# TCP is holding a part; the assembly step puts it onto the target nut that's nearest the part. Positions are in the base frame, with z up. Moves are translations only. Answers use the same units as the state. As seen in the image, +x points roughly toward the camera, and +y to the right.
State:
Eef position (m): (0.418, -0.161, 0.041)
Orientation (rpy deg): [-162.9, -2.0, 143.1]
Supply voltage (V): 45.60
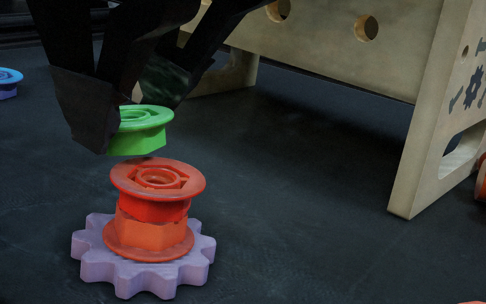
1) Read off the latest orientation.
[-162.9, -2.0, 143.1]
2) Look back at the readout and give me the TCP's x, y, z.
(0.418, -0.161, 0.041)
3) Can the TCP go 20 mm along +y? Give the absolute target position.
(0.418, -0.141, 0.041)
